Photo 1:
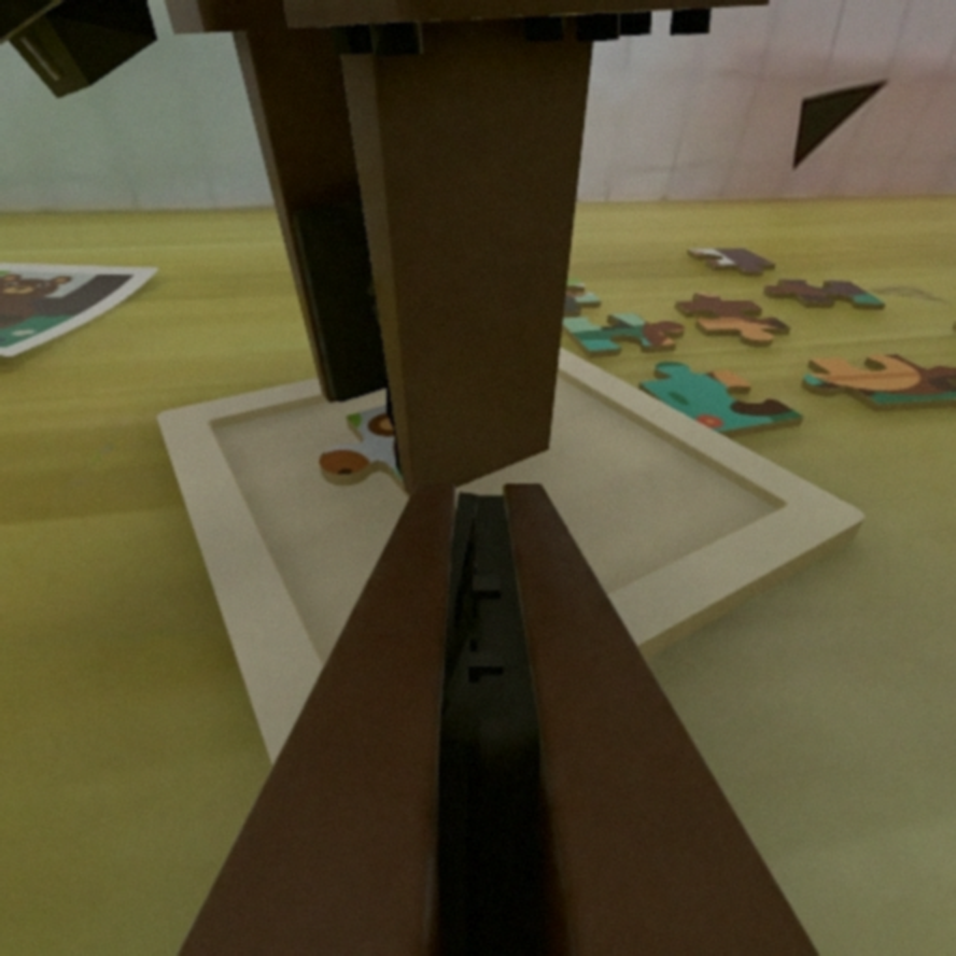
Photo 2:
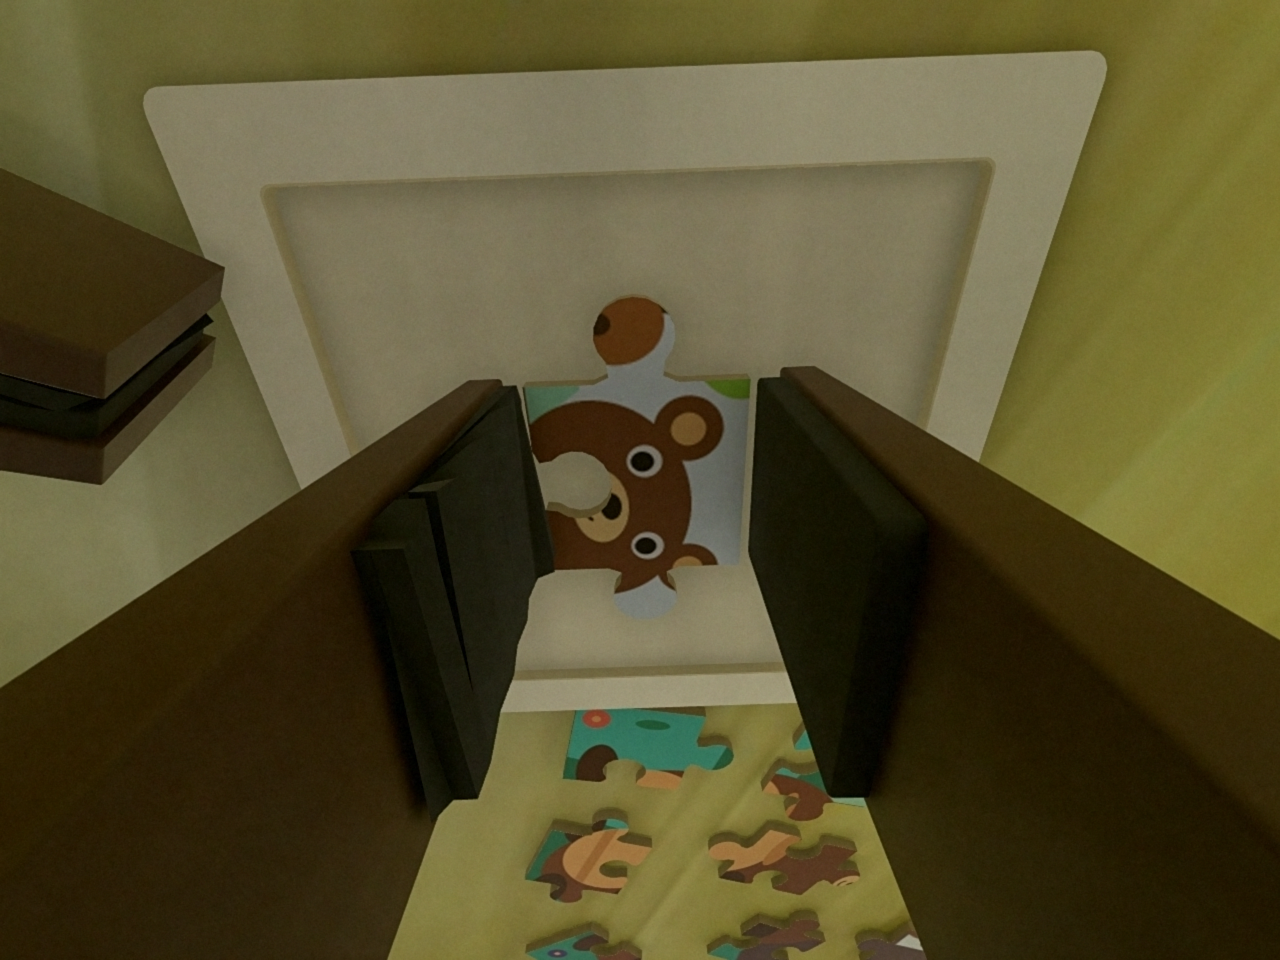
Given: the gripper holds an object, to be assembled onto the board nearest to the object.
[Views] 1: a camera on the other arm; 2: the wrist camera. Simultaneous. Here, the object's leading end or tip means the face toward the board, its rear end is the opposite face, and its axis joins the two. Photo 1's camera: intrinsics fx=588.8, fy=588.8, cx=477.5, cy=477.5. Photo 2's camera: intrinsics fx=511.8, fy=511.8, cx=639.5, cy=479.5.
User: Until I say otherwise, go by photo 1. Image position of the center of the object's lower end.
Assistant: (443,438)
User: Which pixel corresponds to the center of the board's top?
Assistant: (471,467)
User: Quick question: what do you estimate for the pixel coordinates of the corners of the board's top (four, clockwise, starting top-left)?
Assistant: (209,429), (522,355), (787,513), (350,731)
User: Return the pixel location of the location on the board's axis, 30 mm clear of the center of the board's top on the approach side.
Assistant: (472,331)
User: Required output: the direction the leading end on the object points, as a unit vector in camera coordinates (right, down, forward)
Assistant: [0.01, 0.81, 0.59]
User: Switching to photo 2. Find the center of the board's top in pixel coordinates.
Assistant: (638,483)
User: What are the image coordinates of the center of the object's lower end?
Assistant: (640,475)
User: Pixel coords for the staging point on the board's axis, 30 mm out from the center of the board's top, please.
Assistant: (641,613)
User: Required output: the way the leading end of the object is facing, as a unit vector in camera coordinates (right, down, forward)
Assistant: [0.00, -0.46, 0.89]
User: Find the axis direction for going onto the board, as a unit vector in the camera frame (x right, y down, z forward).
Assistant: [-0.02, -0.49, 0.87]
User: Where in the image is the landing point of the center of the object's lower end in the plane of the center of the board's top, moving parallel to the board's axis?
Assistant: (639,448)
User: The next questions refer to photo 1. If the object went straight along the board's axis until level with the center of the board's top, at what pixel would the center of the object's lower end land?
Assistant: (444,475)
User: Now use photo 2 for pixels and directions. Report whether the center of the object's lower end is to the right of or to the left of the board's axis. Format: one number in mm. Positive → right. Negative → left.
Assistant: 0.3
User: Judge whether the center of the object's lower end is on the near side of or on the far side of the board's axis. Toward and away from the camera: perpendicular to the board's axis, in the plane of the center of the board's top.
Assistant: near side
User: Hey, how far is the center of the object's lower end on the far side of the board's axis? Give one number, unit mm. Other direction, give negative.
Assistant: -6.4
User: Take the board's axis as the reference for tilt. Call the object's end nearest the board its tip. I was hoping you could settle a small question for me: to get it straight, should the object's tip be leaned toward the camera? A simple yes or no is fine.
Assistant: Yes
